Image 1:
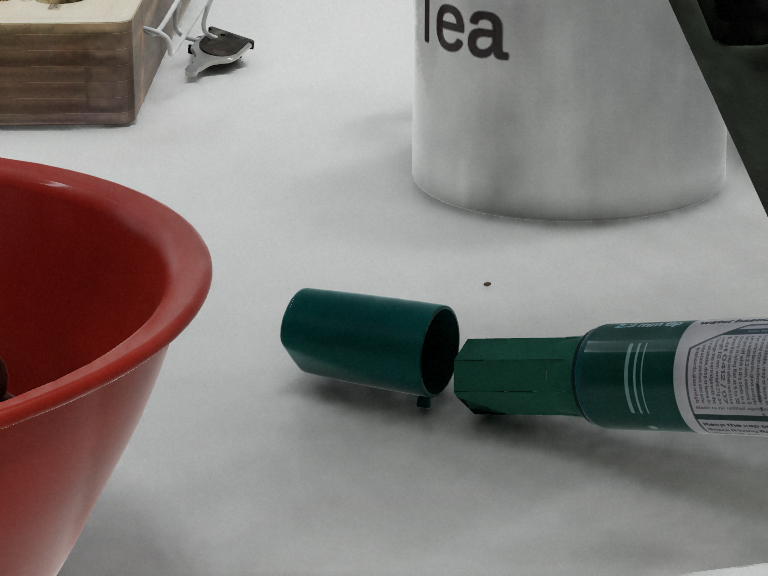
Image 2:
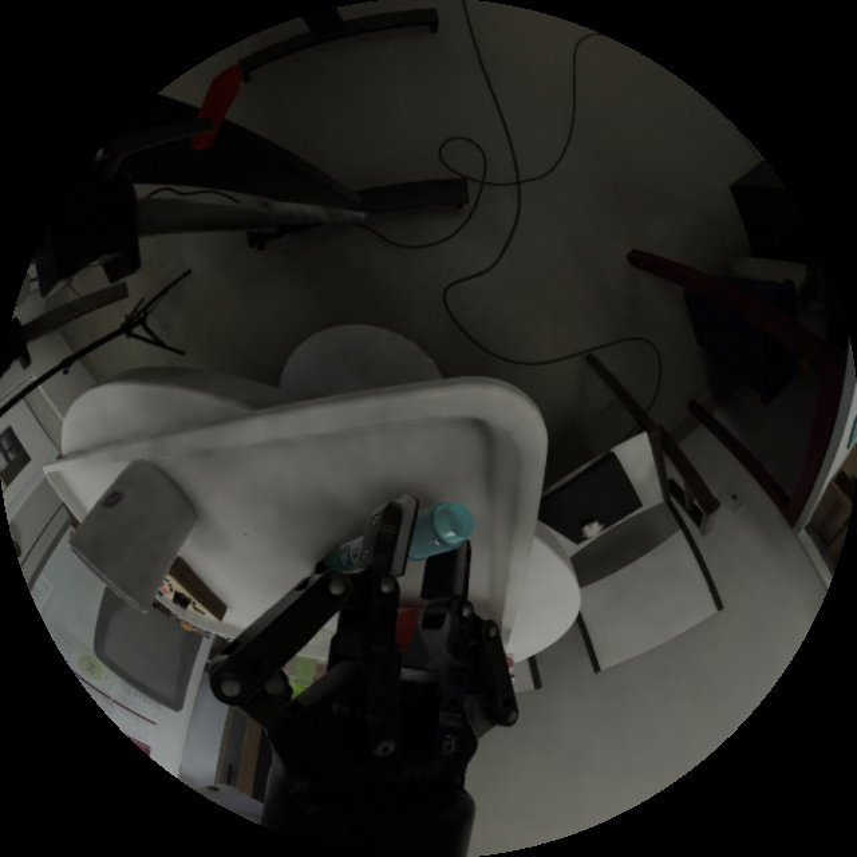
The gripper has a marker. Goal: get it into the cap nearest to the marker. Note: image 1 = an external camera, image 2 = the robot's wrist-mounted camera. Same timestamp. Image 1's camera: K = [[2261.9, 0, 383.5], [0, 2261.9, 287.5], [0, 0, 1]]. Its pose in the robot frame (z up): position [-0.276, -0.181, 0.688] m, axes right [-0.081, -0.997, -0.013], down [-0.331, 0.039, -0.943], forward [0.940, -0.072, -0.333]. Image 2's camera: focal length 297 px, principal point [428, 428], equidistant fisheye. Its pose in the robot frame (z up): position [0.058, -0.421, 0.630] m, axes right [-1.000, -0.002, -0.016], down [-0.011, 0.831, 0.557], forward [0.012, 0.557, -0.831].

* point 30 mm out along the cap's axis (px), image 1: [581, 375]
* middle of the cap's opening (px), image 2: [326, 570]
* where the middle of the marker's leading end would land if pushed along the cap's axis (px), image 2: [328, 567]
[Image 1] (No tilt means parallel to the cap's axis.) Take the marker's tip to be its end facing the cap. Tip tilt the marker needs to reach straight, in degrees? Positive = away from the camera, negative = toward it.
-14°
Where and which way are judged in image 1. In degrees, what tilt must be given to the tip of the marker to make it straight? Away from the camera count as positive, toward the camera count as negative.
-14°
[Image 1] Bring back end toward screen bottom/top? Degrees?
Toward screen bottom, 8°
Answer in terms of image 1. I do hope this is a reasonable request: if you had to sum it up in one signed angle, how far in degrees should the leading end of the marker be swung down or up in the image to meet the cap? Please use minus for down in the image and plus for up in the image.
+8°
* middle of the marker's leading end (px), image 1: [476, 376]
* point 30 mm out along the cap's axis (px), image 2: [338, 555]
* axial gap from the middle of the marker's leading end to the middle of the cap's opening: 8 mm
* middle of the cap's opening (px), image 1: [439, 351]
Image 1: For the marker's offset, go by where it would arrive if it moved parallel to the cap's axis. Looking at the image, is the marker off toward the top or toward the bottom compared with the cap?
It's off toward the bottom of the image.
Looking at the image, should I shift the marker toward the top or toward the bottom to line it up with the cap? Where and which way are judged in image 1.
Shift it toward the top of the image.
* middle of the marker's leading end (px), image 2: [331, 563]
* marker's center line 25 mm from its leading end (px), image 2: [346, 559]
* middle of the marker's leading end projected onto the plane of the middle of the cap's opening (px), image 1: [437, 370]
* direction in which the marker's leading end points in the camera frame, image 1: [-0.77, 0.03, 0.63]
